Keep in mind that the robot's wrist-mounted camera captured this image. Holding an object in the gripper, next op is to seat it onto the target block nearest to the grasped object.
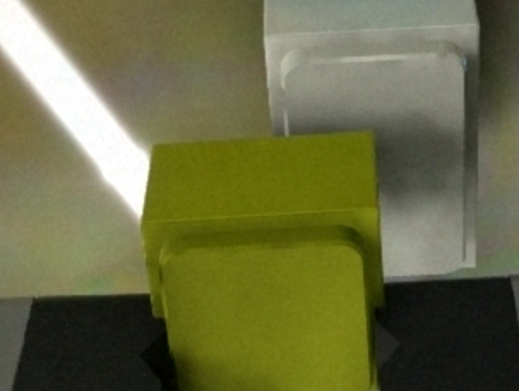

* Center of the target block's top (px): [377, 174]
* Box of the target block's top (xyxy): [278, 52, 468, 284]
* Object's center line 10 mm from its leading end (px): [268, 314]

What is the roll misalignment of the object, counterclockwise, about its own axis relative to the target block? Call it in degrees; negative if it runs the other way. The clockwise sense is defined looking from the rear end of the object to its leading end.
1
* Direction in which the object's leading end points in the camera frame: [-0.01, -0.48, 0.88]
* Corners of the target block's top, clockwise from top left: [278, 62], [468, 52], [467, 275], [296, 284]
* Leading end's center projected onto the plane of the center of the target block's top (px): [271, 179]

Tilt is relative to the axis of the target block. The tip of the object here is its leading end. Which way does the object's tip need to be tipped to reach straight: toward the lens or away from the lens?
Toward the lens, by 5°.

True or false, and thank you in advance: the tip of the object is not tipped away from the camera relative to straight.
False
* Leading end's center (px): [271, 227]

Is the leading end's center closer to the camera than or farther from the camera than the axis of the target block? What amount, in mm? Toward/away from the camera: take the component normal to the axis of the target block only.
0 mm
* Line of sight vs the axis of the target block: 39°

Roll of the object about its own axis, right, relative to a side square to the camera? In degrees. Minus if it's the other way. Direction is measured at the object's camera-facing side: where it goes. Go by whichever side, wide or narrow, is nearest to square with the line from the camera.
-6

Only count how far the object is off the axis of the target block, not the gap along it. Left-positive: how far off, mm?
8 mm
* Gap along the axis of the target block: 6 mm
